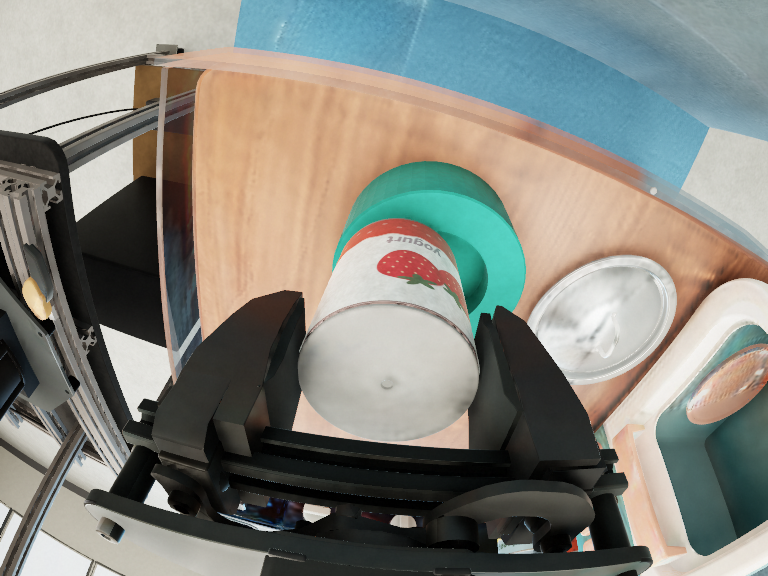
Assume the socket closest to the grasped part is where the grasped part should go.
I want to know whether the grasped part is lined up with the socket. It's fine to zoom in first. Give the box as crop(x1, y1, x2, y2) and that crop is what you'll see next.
crop(180, 90, 600, 510)
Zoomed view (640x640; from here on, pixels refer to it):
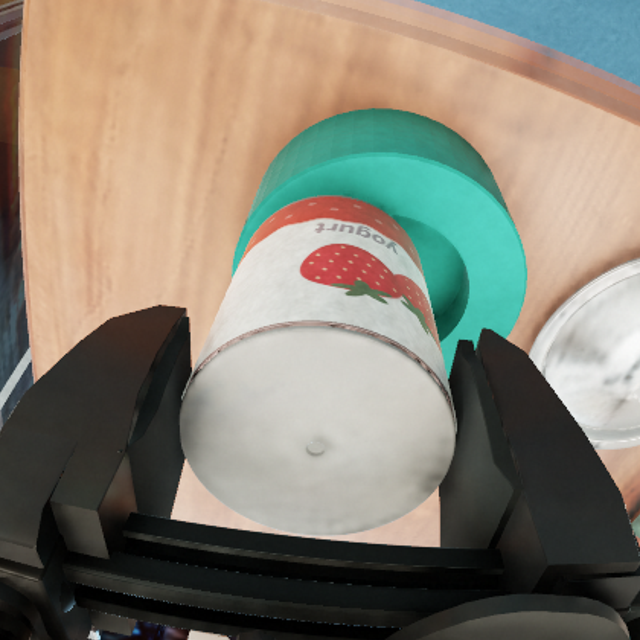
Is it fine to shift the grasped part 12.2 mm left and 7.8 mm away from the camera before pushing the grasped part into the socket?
No. That move goes the wrong way. Tilt the grasped part's back end 8° away from the camera, pivoting on its leading end. Shift the grasped part 12.2 mm right and 7.8 mm away from the camera. Then slide it straight in.
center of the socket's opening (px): [379, 294]
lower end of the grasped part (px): [331, 279]
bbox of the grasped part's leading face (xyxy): [243, 194, 420, 353]
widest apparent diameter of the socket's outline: 179 px
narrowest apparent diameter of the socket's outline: 148 px
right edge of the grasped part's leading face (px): [420, 282]
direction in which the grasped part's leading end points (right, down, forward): [0.07, -0.47, 0.88]
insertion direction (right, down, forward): [0.09, -0.59, 0.81]
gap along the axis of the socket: 5.7 mm
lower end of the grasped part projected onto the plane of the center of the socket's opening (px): [332, 266]
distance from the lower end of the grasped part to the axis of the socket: 14.5 mm
